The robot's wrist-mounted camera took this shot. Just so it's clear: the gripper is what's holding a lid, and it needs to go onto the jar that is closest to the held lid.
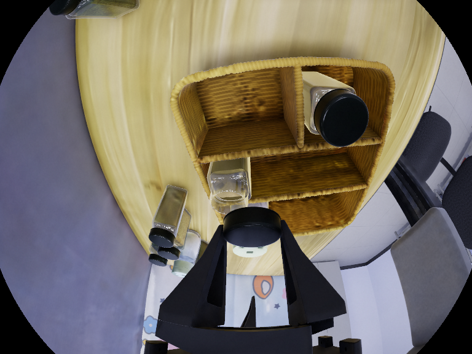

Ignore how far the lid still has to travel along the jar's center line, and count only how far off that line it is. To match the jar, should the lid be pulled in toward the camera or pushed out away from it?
Pushed out

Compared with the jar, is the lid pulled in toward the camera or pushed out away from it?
Pulled in

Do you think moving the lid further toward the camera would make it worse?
Yes

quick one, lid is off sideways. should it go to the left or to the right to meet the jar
to the left

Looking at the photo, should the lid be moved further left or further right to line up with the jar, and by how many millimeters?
Further left, 20 mm

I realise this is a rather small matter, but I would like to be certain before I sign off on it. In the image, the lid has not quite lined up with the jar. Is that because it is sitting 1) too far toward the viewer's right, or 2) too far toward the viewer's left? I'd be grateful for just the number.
1

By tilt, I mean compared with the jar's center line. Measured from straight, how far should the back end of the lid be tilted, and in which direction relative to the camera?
6°, toward the camera

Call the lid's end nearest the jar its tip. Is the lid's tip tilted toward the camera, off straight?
Yes.

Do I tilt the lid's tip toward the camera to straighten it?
No.
